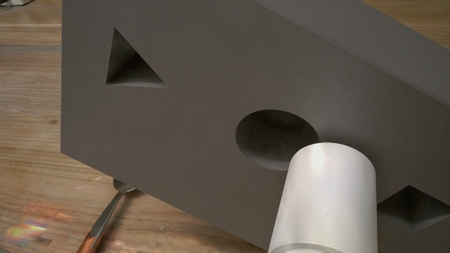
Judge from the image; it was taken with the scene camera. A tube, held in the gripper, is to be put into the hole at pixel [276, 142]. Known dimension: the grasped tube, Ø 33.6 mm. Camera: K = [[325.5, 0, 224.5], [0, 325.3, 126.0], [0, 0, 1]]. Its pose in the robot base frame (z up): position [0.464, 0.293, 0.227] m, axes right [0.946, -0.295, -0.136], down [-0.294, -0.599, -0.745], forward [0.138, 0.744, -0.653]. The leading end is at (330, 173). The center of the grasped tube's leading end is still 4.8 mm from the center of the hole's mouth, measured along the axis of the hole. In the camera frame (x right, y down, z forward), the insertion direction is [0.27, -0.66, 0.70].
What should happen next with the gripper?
Tilt the tube's rear end 3° right and 3° farther from the camera, pivoting on its leading end. Shift the tube 23.5 mm left and 8.2 mm closer to the camera. Then push it straight in.

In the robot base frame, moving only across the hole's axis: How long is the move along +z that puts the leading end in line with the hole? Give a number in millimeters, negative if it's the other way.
+9.9

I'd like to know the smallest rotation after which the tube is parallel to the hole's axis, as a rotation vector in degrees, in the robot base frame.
[2, -2, 2]

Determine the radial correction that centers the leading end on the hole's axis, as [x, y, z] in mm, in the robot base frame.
[-19.1, 12.5, 9.9]

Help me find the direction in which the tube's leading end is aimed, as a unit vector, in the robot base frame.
[0.58, 0.81, -0.05]

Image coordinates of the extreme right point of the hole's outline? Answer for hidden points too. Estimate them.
(319, 148)

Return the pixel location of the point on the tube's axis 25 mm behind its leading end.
(324, 223)

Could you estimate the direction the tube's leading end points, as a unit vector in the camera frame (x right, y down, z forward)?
[0.32, -0.62, 0.72]

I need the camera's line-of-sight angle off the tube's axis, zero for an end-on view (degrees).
46°

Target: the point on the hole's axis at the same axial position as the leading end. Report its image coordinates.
(274, 150)

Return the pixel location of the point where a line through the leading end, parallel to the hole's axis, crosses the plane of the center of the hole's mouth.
(331, 164)
